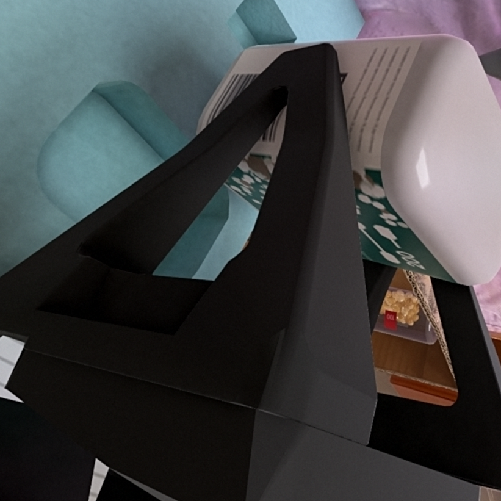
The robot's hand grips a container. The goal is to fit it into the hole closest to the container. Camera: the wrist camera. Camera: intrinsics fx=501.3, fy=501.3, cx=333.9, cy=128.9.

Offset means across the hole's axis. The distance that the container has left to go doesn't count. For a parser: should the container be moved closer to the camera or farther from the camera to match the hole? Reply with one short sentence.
It should be moved closer to the camera.
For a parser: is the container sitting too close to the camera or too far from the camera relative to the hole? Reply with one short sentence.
It is too far from the camera.
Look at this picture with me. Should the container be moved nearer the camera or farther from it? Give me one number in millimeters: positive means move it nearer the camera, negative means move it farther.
+23.7 mm
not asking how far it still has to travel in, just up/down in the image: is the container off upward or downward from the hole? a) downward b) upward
b
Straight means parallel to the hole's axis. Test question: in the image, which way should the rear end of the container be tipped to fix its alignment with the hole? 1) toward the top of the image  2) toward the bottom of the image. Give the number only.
1
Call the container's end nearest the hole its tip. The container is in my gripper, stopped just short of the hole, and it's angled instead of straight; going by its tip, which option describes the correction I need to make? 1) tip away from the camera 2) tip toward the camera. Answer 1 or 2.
2
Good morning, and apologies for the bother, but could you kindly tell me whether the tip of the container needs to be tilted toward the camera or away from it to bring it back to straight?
Toward
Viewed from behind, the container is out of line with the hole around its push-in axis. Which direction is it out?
Counterclockwise
